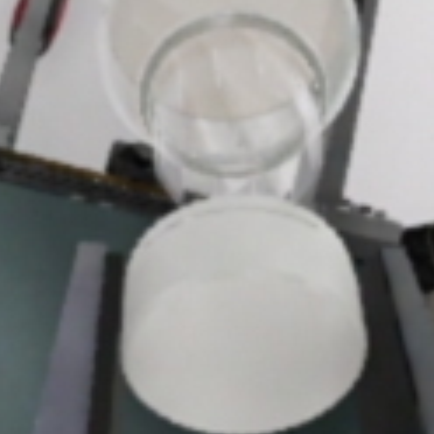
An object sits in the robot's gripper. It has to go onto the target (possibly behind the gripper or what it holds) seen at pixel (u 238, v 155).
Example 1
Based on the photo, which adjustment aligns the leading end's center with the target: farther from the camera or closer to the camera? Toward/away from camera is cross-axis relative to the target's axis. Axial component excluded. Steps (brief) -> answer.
Leading end at (239, 283), target at (238, 155)
Gap along the axis ≈ 30.9 mm
Pushed straight on, it lands at (231, 179)
Its miss has a component of 23.5 px farther from the camera
Scale that way ≈ 4.27 px/mm
Offset = 23.5 / 4.27 = 5.5 mm
=> closer

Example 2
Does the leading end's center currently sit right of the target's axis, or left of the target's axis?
left
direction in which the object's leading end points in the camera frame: [-0.06, -0.52, 0.85]
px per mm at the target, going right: 5.2
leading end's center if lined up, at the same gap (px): (247, 257)
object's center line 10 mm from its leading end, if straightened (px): (242, 324)
